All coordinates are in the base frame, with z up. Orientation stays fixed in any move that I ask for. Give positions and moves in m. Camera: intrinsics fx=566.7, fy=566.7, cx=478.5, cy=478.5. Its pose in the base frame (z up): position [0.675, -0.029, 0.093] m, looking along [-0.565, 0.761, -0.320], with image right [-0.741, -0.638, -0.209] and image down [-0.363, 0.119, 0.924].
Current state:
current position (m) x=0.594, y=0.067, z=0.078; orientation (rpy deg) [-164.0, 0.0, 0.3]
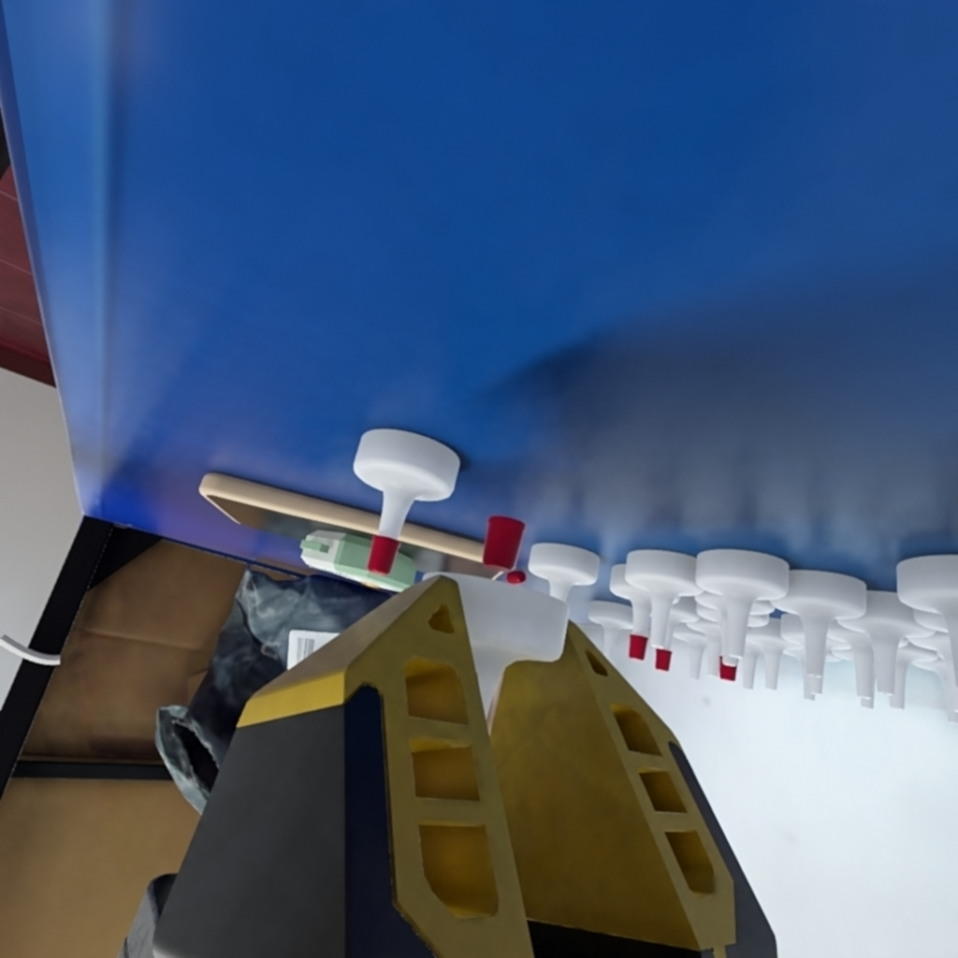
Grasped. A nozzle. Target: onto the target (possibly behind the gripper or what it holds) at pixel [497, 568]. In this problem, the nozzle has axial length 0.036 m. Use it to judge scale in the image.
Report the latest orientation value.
[-164.0, 0.0, 0.3]
